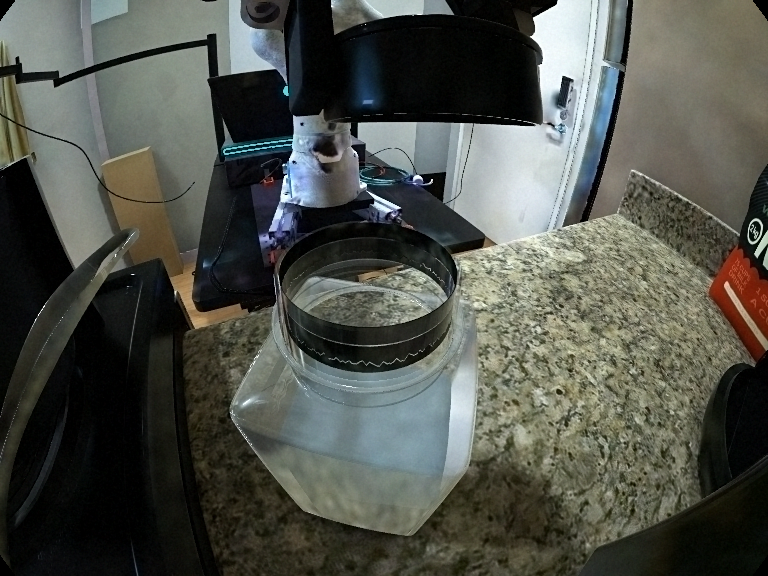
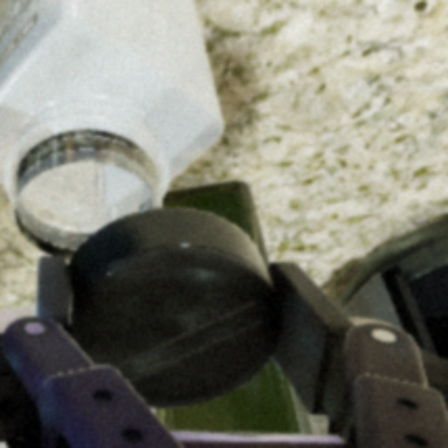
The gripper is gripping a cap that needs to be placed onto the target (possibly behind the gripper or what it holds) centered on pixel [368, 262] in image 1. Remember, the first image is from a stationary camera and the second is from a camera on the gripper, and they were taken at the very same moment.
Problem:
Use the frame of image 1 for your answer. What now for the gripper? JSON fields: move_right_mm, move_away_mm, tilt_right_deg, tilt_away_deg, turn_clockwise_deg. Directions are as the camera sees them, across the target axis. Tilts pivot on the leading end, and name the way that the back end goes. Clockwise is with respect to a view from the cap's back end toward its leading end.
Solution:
{"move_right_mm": -14.3, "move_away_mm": -16.6, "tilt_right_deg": 4, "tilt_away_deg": -11, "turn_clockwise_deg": 0}
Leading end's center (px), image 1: [433, 119]
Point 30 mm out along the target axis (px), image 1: [369, 146]
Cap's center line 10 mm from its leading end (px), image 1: [432, 81]
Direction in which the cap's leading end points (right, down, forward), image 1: [0.03, 0.89, 0.46]
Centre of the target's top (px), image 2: [85, 215]
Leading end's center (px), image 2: [161, 288]
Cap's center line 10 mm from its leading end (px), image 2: [166, 314]
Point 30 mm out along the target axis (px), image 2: [85, 290]
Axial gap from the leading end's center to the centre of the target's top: 34.5 mm
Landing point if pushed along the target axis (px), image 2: [152, 200]
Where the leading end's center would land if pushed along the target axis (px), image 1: [422, 235]
